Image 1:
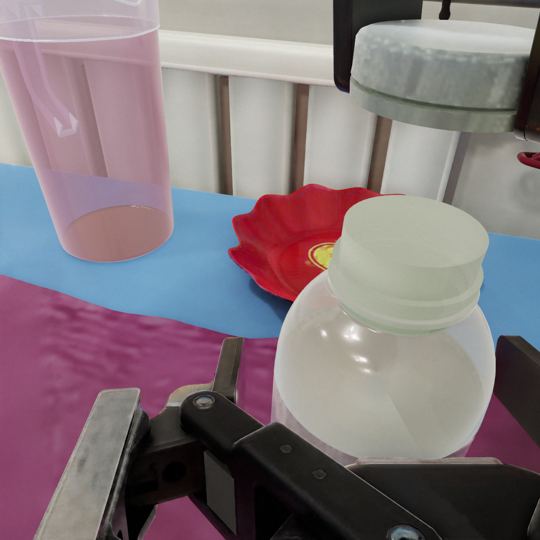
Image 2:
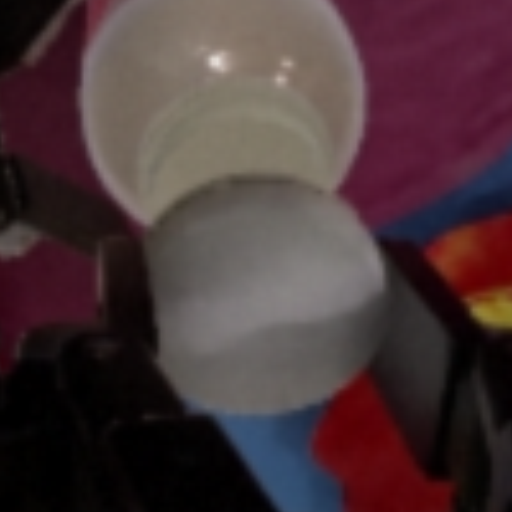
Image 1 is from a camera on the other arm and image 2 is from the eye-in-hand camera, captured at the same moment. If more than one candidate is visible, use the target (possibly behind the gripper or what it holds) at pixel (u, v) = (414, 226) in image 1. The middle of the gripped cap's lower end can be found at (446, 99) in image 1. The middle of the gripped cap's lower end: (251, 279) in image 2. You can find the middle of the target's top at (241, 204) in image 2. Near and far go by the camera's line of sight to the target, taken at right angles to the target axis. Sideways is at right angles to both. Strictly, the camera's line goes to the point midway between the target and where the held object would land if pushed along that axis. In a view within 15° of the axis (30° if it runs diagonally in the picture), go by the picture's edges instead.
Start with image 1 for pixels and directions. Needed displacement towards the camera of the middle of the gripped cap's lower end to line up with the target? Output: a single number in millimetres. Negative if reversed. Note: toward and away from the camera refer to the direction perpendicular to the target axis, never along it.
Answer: -3.5
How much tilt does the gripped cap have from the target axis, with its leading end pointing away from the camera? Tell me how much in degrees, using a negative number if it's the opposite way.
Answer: 0
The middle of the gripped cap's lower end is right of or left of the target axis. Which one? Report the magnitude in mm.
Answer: right, 0.7 mm
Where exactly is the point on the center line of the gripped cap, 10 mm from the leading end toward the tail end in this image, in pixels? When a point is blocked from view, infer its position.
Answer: (460, 44)
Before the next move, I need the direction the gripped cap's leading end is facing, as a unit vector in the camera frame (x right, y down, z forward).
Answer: [-0.02, 0.81, 0.59]
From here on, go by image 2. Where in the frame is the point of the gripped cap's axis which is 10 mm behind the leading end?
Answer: (259, 313)
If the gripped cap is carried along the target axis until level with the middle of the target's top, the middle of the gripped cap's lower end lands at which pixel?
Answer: (229, 191)
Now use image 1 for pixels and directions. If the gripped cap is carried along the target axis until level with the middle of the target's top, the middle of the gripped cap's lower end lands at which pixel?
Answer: (415, 233)
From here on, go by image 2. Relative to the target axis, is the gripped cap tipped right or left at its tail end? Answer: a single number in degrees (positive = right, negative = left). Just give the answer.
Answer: 0
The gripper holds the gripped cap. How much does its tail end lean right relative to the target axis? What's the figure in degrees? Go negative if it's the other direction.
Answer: 0
